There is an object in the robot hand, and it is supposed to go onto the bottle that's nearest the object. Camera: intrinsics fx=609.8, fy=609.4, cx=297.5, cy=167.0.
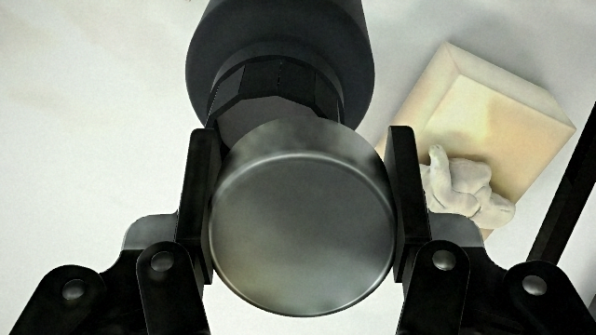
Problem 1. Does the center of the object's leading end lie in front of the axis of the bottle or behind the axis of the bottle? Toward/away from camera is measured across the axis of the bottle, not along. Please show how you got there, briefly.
Leading end at (303, 197), bottle at (270, 155)
Gap along the axis ≈ 15.4 mm
Pushed straight on, it lands at (303, 168)
Its miss has a component of 11.3 px away from the viewer
Scale that way ≈ 2.77 px/mm
Offset = 11.3 / 2.77 = 4.1 mm
Answer: behind

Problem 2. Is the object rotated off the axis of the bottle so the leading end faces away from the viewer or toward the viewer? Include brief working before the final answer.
Leading end at (303, 197)
20 mm back along its center line: (300, 233)
If it were straight, that would be at (302, 242)
The difference has a component of 8.4 px toward the viewer
At about 3.04 px/mm, that's 8.4 / 3.04 = 2.8 mm
Its back end leans asin(2.8 / 20) = 8° that way, so its leading end points away from the viewer
Answer: away
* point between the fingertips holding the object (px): (301, 140)
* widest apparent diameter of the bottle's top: 144 px
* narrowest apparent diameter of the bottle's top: 121 px
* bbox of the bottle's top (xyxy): [199, 90, 342, 212]
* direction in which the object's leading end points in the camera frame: [0.04, -0.41, 0.91]
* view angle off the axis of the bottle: 32 deg
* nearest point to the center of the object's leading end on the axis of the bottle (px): (267, 183)
